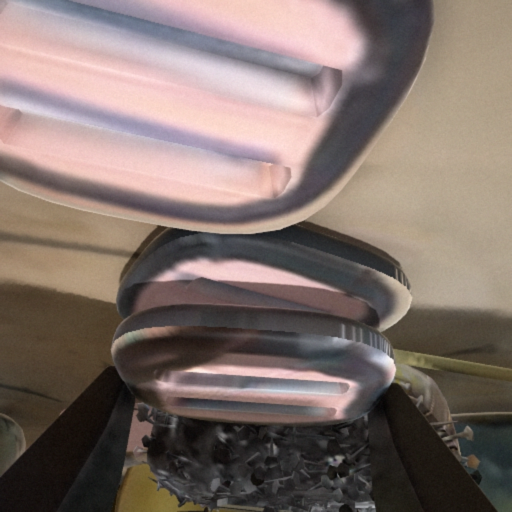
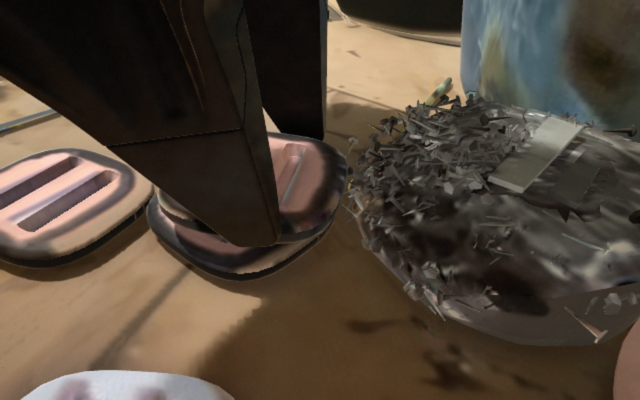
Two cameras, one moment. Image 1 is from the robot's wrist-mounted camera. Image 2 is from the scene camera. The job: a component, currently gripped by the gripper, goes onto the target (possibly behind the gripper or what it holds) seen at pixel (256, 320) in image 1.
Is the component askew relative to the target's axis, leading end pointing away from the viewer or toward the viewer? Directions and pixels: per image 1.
Away
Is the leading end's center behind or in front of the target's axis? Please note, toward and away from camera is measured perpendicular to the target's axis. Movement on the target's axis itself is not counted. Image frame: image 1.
Behind
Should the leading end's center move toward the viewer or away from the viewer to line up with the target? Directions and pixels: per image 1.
Toward
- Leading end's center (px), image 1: (253, 356)
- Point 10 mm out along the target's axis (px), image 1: (252, 377)
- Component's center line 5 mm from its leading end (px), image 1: (251, 384)
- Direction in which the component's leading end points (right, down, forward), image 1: [0.07, -0.86, 0.50]
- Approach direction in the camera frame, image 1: [0.06, -0.88, 0.48]
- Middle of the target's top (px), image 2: (242, 201)
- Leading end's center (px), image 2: (257, 189)
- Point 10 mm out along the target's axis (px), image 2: (241, 170)
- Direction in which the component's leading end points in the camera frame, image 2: [-0.04, 0.81, 0.59]
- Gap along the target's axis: 5 mm
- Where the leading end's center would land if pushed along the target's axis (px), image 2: (257, 204)
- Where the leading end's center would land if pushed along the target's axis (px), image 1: (255, 330)
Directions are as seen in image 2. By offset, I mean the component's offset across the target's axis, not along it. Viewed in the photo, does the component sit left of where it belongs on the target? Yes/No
No
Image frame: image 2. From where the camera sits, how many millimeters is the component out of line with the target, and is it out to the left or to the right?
4 mm, to the right
